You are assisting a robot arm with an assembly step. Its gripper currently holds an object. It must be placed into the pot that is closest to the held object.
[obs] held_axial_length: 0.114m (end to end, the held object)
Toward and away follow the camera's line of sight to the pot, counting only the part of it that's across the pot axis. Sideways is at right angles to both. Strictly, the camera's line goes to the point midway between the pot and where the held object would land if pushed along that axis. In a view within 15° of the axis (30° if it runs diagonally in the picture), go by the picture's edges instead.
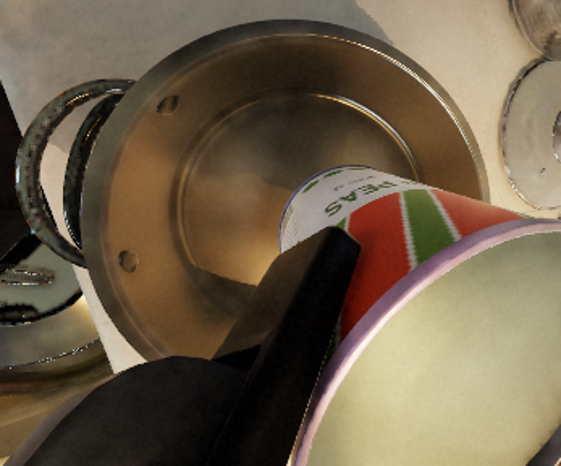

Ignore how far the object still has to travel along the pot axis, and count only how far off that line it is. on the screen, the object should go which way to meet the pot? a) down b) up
a

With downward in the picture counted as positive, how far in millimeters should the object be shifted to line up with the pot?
+1.5 mm

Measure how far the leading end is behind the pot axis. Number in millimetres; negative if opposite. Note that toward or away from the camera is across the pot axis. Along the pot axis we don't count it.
-1.5

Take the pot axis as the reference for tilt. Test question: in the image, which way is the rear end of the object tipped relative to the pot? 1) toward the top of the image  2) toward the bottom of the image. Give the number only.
2

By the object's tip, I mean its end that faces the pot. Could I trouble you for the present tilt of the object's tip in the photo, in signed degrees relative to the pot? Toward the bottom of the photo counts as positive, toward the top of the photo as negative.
-7°

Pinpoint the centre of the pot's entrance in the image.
(349, 235)

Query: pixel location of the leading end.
(354, 234)

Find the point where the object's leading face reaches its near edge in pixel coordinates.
(290, 197)

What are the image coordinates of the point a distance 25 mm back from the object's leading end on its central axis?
(367, 250)

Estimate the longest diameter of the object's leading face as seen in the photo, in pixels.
140

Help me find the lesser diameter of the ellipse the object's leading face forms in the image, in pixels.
129

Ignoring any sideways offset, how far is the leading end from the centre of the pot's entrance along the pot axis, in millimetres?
Can't tell exactly at this size: about 2 to 19 mm. A closer look would help.

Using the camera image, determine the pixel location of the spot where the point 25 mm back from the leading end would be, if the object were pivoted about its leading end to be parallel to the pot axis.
(369, 243)

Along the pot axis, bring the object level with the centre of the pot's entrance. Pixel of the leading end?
(348, 231)
